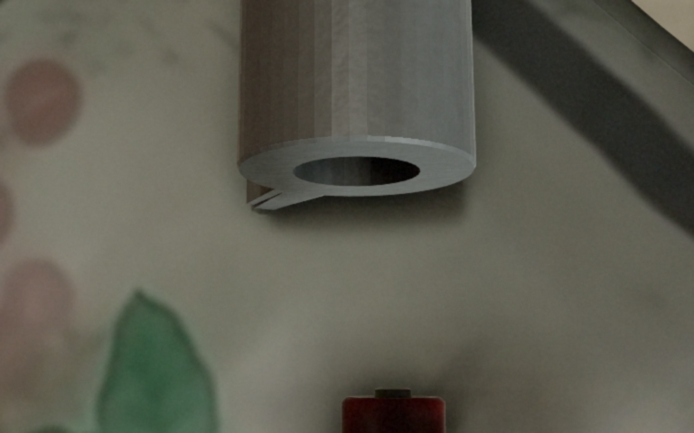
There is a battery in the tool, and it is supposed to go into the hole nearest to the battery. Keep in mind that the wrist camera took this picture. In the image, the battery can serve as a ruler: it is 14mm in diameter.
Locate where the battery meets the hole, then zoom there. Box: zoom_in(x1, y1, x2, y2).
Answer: zoom_in(170, 33, 570, 433)
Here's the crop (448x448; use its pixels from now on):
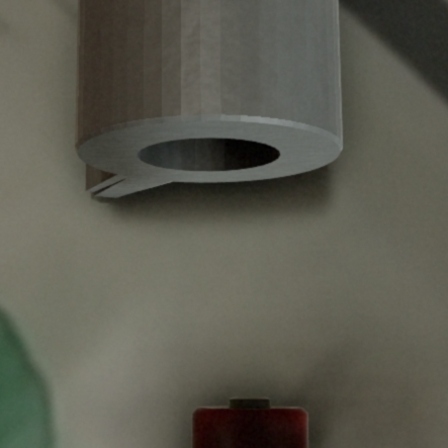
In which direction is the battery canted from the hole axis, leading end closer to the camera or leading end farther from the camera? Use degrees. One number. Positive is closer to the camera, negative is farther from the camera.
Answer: -0.1
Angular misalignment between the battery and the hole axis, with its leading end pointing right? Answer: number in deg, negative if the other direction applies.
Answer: 0.3
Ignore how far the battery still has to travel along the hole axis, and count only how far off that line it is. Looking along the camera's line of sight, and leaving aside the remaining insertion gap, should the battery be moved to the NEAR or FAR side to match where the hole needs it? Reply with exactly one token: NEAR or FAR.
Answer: NEAR
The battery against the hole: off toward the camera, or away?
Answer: away
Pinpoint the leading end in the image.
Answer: [249, 397]
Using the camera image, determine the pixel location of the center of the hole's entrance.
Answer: [208, 155]
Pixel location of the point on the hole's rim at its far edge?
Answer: [210, 171]
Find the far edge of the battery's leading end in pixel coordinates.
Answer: [248, 396]
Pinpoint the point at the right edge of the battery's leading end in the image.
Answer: [304, 397]
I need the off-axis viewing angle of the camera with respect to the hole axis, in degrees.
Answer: 76.6
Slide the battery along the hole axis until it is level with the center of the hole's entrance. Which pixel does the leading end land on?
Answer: [246, 158]
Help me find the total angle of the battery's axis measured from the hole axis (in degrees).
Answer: 0.3
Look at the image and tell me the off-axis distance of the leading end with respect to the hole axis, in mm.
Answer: 5
